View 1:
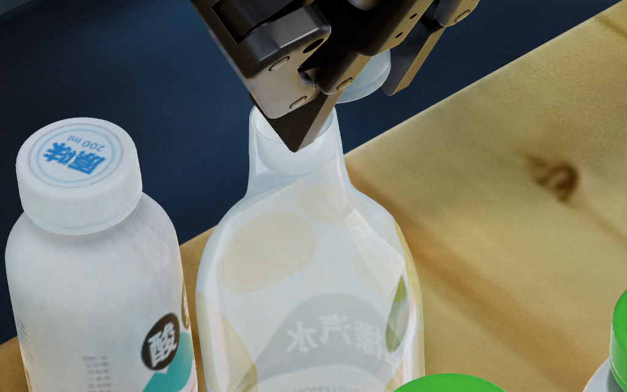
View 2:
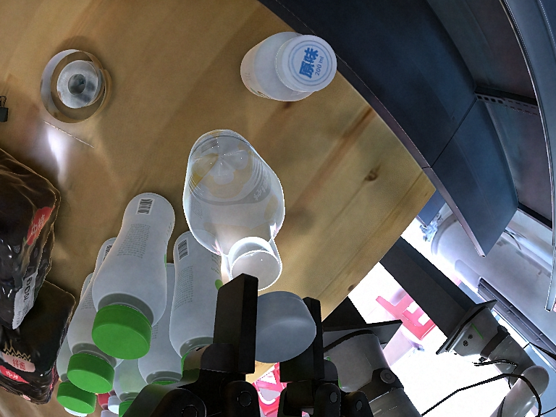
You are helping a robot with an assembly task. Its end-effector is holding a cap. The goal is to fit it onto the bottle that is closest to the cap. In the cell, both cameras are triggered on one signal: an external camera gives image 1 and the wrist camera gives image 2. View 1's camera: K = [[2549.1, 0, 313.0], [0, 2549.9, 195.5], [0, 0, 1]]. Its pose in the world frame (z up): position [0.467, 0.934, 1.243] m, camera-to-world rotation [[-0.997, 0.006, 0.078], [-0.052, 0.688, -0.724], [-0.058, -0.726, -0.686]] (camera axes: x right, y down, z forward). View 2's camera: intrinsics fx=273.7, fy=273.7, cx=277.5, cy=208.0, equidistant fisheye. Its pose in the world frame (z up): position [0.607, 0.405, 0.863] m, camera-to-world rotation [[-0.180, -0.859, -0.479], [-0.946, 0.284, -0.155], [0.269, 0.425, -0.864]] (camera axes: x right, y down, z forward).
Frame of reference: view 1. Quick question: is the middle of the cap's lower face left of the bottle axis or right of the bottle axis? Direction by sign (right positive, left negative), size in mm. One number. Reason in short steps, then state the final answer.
Leading end at [336, 69], bottle at [292, 117]
Gap along the axis ≈ 16.9 mm
Pushed straight on, it lands at [339, 115]
Its miss has a component of 46.9 px right
Scale that way ≈ 3.58 px/mm
Offset = 46.9 / 3.58 = 13.1 mm
Final answer: 13.1
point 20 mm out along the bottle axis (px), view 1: [288, 62]
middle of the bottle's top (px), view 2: [255, 271]
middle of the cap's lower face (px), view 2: [272, 317]
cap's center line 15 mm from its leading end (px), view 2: [282, 343]
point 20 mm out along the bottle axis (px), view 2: [266, 302]
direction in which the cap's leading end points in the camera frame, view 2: [-0.29, -0.39, 0.87]
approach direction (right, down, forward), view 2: [-0.27, -0.43, 0.86]
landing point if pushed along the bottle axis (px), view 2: [262, 291]
